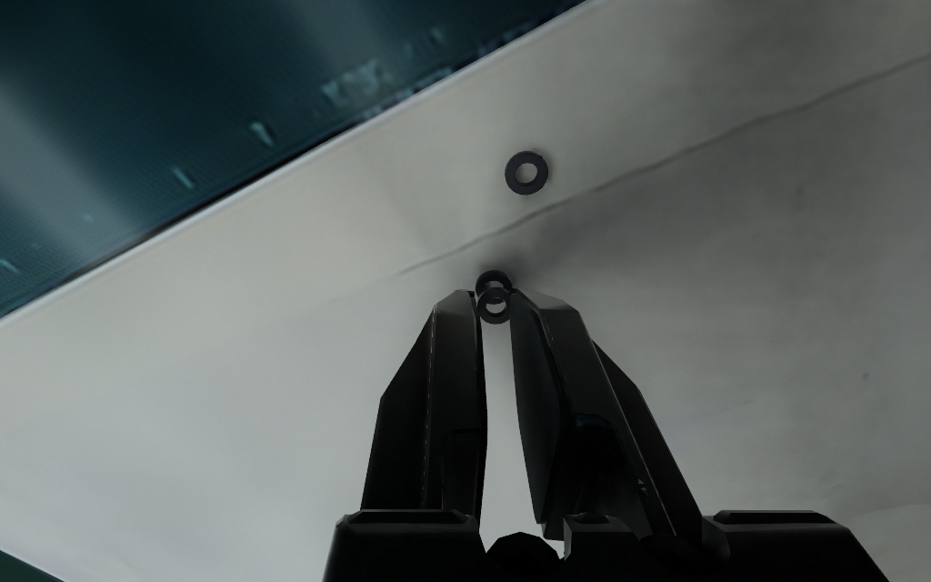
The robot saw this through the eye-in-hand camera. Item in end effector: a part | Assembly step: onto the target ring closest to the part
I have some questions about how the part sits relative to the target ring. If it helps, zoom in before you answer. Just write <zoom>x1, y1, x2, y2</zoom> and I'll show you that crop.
<zoom>450, 250, 550, 350</zoom>
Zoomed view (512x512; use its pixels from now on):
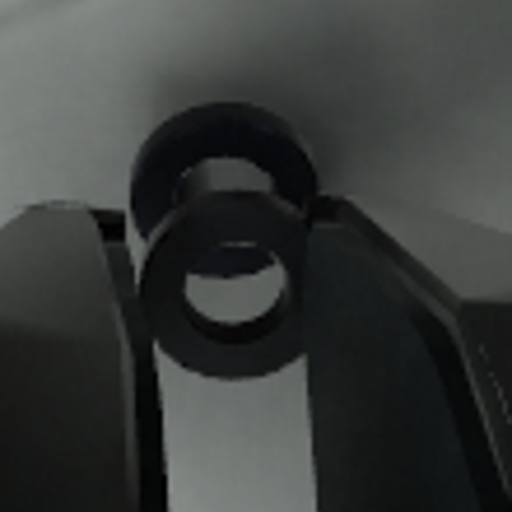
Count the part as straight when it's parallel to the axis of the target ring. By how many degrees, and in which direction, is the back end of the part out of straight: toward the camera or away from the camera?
11°, toward the camera
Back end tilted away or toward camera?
toward
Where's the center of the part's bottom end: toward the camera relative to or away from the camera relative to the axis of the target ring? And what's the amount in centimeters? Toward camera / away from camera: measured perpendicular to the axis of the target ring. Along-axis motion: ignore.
Away, 0.21 cm
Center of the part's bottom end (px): (233, 276)
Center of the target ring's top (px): (224, 202)
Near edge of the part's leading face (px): (223, 186)
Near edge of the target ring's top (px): (215, 120)
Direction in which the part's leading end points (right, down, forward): [-0.01, -0.37, 0.93]
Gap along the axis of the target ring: 0.35 cm
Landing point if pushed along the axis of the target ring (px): (229, 237)
